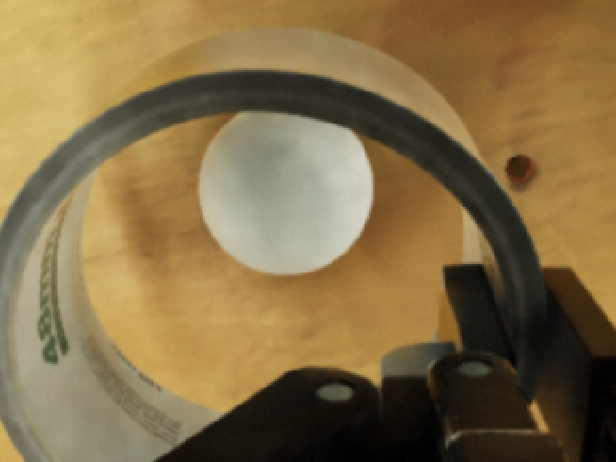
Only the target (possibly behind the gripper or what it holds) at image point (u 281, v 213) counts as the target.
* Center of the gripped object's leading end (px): (268, 247)
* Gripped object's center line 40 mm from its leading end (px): (254, 329)
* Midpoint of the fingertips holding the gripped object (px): (504, 313)
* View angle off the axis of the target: 18.0°
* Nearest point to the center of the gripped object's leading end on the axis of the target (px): (279, 228)
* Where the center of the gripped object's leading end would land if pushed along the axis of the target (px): (270, 231)
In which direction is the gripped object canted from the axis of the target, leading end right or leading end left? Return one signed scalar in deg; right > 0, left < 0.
-0.2
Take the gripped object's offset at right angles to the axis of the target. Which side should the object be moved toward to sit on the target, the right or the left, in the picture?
right
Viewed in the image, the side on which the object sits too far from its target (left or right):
Left
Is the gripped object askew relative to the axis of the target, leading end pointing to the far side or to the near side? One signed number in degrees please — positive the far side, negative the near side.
-0.1
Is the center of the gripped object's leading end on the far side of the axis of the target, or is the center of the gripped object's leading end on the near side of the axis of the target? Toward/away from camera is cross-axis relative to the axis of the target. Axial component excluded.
Far side
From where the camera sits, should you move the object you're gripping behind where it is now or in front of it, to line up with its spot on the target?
In front
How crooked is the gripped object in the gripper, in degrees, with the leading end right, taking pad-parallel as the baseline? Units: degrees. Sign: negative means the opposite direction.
+0.4
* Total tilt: 0.2°
